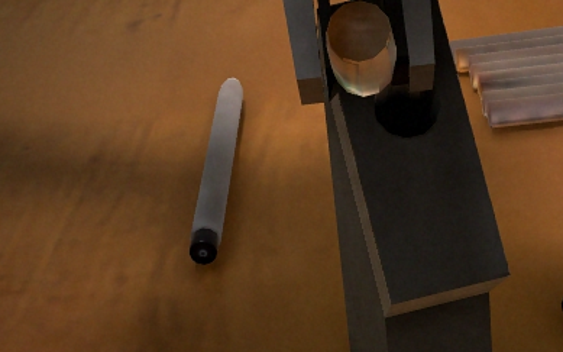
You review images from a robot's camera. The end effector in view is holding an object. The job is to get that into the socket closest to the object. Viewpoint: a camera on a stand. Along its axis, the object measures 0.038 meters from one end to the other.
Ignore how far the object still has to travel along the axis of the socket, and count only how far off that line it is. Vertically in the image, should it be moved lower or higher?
Lower
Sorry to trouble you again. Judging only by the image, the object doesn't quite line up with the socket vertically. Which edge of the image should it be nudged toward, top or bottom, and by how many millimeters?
Bottom, 1.3 mm
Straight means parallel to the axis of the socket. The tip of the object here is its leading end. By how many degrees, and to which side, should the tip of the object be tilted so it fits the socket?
2° to the left
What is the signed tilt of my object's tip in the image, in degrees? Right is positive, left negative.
2°
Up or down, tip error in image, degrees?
Up 7°
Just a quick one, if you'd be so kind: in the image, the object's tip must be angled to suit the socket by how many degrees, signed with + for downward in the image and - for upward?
+7°
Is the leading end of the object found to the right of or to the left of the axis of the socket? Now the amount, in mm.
Left, 8.4 mm
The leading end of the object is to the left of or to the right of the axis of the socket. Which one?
Left
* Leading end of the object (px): (364, 67)
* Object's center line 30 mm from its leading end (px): (360, 39)
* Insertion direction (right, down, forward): [-0.02, 0.13, 0.99]
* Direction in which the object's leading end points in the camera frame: [0.02, 0.01, 1.00]
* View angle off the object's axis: 8°
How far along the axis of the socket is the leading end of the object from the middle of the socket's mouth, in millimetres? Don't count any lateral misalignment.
Unclear when looking along the axis: probably 14 to 40 mm. A side view would settle it.
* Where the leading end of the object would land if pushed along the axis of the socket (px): (362, 96)
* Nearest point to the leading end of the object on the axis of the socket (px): (413, 75)
